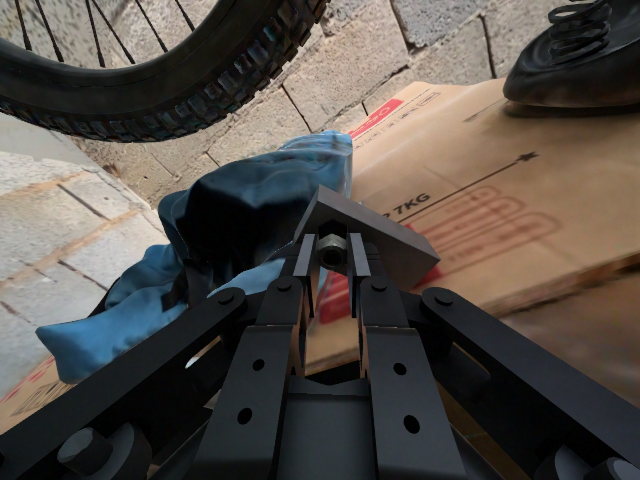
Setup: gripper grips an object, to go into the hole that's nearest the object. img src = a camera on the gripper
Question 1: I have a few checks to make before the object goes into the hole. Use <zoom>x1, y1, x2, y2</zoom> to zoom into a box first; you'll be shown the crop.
<zoom>260, 200, 360, 300</zoom>
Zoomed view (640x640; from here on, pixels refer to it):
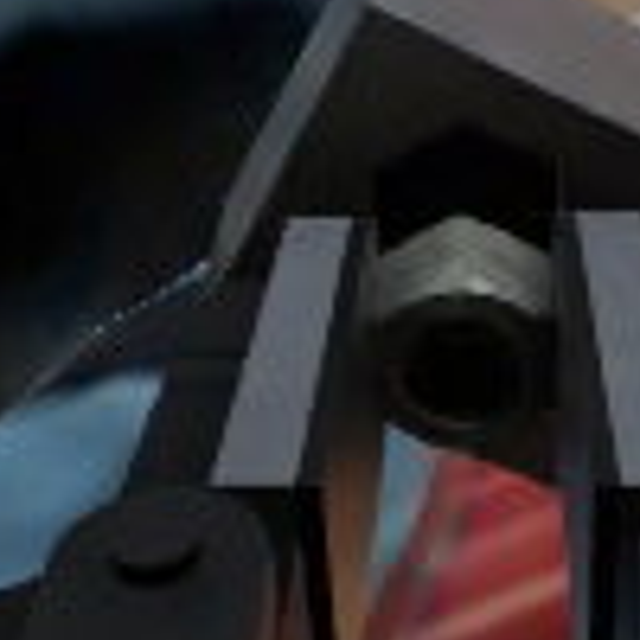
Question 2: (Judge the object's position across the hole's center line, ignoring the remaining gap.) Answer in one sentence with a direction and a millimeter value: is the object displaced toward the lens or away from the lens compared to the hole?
It is displaced 1.9 mm away from the lens.
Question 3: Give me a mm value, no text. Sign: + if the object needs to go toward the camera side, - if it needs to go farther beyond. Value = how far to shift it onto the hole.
1.9
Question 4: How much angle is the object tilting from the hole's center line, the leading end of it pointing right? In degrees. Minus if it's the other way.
1
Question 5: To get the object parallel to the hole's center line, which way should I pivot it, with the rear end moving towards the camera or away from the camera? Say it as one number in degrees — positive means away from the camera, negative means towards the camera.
3
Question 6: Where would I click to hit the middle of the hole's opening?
(464, 220)
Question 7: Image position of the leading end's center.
(462, 299)
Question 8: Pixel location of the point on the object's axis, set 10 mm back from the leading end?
(462, 365)
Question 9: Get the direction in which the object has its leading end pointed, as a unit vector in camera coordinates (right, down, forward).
[0.05, -0.48, 0.87]
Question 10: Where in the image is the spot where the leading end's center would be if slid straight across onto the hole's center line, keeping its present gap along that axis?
(466, 280)
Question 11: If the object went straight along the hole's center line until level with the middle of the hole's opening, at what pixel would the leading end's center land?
(461, 239)
